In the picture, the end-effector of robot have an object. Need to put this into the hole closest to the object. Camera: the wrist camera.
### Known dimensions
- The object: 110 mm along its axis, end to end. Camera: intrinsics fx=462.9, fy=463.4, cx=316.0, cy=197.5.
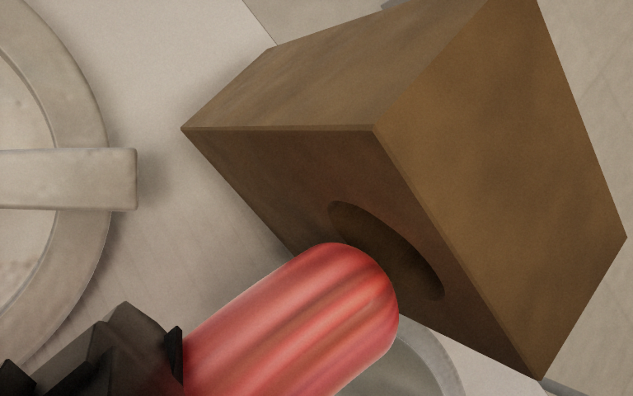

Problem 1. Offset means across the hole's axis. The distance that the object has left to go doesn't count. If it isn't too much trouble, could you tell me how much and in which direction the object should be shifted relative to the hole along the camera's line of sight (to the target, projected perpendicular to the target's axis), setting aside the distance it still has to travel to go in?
2 mm toward the camera
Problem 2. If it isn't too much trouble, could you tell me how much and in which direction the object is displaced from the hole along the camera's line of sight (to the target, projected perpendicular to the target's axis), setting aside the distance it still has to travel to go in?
2 mm away from the camera
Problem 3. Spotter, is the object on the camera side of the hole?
No
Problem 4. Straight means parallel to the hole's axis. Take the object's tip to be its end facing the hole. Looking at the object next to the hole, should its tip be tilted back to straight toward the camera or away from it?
Its tip should be tilted back toward the camera.
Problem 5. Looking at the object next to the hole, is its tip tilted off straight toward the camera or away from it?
Its tip is tilted off away from the camera.
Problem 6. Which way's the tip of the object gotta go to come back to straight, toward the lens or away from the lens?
Toward
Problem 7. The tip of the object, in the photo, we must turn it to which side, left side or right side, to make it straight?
left
